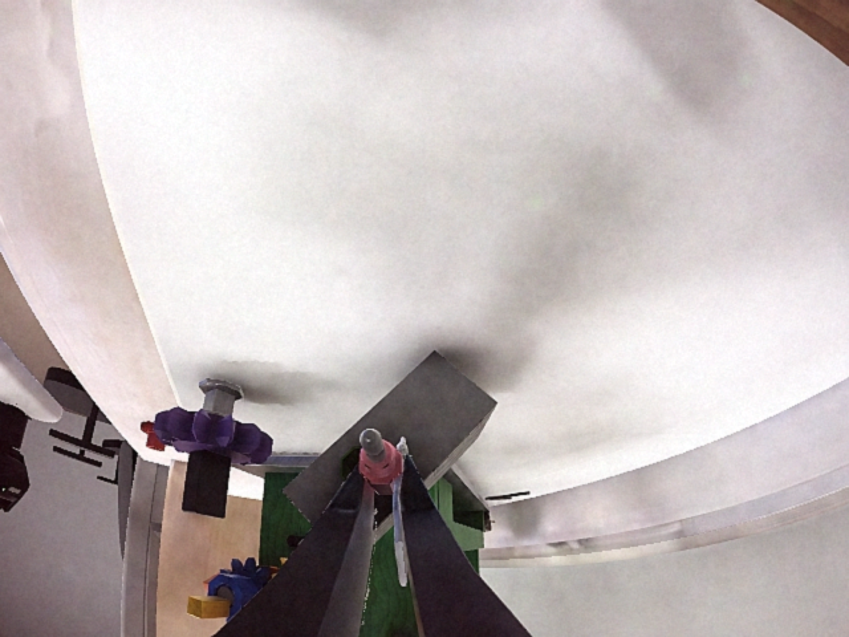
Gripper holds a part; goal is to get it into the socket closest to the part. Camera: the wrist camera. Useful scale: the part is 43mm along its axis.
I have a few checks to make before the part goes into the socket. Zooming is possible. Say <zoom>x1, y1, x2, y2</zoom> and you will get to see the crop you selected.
<zoom>310, 390, 470, 550</zoom>
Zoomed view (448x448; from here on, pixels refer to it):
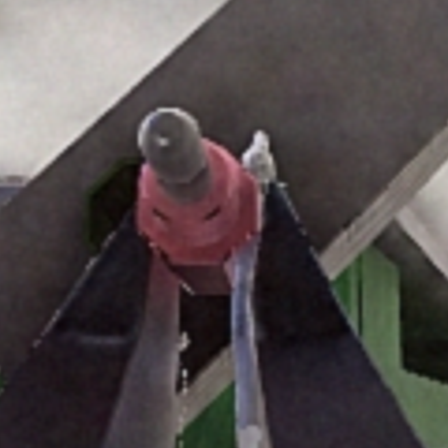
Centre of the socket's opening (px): (147, 218)
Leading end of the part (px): (214, 245)
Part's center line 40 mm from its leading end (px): (169, 139)
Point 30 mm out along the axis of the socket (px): (105, 144)
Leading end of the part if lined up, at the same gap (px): (144, 213)
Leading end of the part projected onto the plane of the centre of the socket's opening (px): (215, 250)
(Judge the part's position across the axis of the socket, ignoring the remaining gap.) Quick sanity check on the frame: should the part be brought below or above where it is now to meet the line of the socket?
Above
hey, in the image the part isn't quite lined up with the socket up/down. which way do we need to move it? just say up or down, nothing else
up
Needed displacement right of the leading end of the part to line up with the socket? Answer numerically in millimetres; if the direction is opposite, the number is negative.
-7
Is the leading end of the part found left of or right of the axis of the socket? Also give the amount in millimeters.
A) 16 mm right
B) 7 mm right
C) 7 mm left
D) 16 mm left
B
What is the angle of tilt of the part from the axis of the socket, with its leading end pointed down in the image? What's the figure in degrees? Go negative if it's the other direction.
0
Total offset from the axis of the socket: 8 mm
